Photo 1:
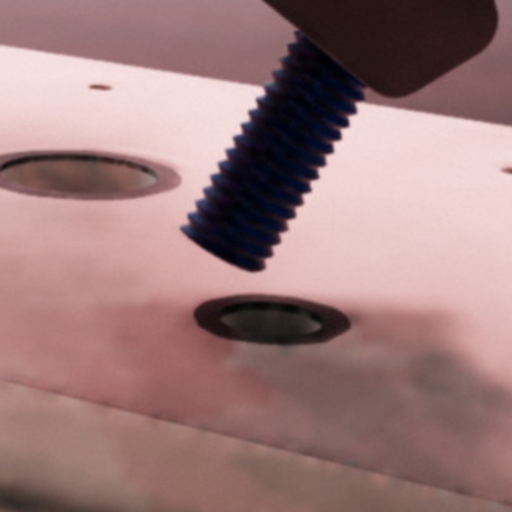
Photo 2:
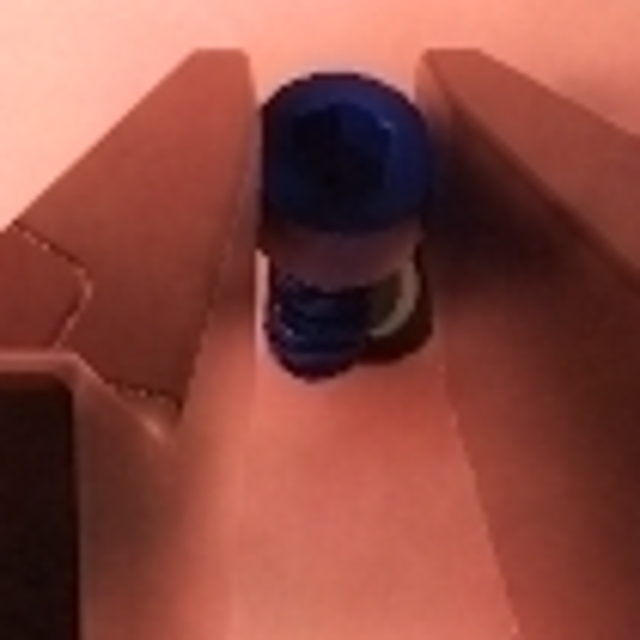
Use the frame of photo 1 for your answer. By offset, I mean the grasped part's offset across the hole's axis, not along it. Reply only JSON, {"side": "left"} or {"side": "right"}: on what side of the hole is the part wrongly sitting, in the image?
{"side": "left"}

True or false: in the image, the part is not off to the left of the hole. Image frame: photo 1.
False

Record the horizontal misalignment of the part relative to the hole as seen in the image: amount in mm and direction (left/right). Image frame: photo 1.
4.6 mm left

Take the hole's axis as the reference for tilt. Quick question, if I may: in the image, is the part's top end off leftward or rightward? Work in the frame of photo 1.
It is off 26.0° rightward.

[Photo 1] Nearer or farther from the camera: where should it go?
nearer

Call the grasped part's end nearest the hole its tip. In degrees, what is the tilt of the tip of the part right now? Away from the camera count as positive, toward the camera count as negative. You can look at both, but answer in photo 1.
-5.1°

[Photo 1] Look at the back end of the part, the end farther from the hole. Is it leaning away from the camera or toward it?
Away

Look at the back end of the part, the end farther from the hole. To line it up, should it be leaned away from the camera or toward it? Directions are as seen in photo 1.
Toward it
